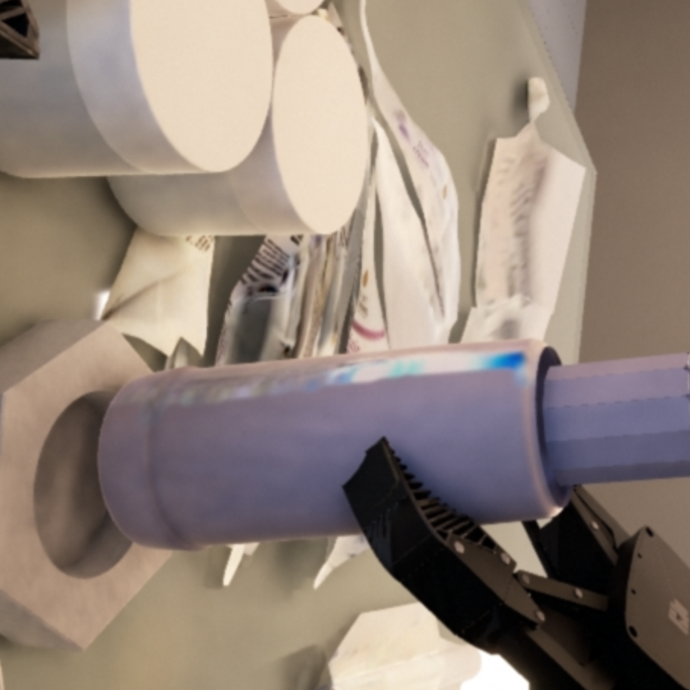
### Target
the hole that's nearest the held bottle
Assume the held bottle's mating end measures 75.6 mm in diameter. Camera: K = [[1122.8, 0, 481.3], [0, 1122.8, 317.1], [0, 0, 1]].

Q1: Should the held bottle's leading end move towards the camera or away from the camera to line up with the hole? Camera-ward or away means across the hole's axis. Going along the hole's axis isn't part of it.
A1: towards
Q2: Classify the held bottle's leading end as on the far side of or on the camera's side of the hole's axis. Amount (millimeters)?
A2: far side, 15 mm
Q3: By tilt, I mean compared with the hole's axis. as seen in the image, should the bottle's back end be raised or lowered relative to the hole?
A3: it should be lowered.
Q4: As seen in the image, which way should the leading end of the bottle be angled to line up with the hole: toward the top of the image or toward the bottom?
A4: top
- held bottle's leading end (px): x=145, y=461
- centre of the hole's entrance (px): x=97, y=483
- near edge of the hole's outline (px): x=34, y=480
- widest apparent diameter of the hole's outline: 189 px
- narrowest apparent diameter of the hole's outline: 116 px
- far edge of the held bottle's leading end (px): x=189, y=465
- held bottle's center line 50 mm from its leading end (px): x=251, y=452
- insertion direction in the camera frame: [-0.95, -0.01, 0.31]
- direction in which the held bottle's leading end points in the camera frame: [-0.95, 0.11, 0.29]
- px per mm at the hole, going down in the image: 2.5
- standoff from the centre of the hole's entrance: 11 mm
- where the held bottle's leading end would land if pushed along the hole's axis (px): x=122, y=460
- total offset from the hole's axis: 18 mm
